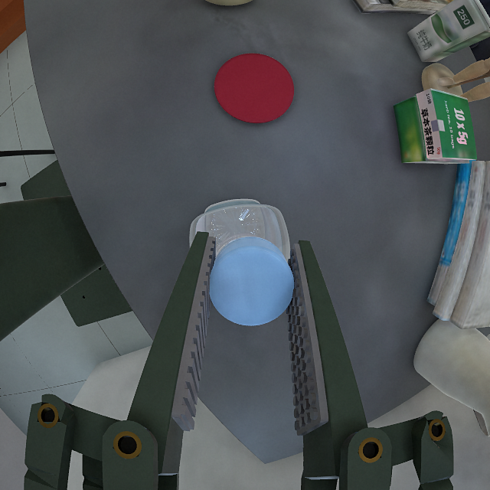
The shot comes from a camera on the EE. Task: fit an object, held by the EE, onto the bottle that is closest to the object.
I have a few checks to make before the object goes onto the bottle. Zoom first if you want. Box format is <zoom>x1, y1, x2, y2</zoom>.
<zoom>170, 190, 330, 350</zoom>
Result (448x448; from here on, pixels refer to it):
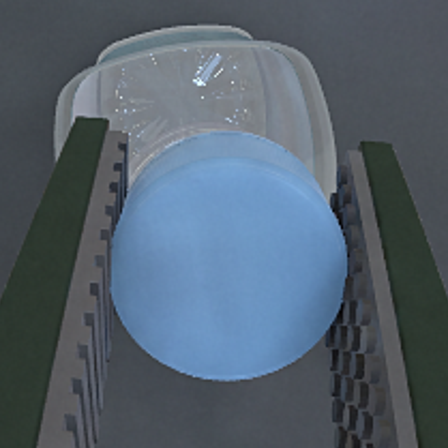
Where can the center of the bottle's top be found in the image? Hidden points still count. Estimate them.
[207, 215]
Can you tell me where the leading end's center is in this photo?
[224, 232]
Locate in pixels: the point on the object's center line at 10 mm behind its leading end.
[226, 255]
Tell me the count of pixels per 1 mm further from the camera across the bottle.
5.3
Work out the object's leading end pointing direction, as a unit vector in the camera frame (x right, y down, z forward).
[-0.01, -0.20, 0.98]
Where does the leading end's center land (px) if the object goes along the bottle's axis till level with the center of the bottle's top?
[214, 197]
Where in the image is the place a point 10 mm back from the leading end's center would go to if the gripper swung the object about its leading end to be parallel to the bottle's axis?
[231, 256]
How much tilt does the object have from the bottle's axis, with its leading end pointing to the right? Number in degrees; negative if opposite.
3
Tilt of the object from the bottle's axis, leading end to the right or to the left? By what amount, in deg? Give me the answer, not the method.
3° right
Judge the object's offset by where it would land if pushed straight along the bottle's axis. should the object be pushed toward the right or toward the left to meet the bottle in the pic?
toward the left
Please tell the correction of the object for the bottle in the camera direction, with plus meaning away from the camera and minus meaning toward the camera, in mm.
+3.0 mm
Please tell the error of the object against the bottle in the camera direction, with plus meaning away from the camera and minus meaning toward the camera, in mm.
-3.0 mm
